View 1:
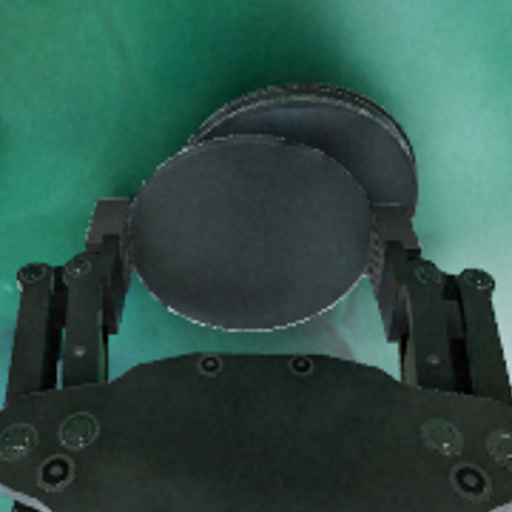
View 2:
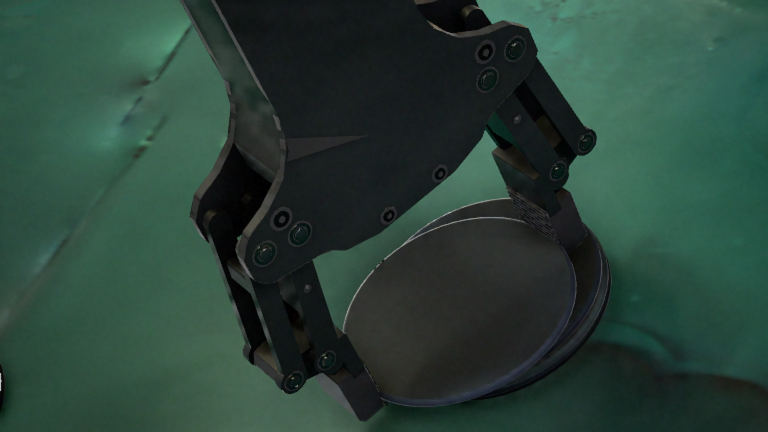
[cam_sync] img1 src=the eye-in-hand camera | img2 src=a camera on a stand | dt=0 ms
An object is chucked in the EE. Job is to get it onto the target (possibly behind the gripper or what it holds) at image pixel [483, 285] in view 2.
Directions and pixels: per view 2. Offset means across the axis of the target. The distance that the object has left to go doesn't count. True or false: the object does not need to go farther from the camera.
False
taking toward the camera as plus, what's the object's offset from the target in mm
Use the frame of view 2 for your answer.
+9.5 mm
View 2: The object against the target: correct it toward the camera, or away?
away
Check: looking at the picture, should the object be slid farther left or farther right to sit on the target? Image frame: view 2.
Farther right
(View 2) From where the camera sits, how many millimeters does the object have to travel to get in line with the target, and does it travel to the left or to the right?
8.7 mm, to the right
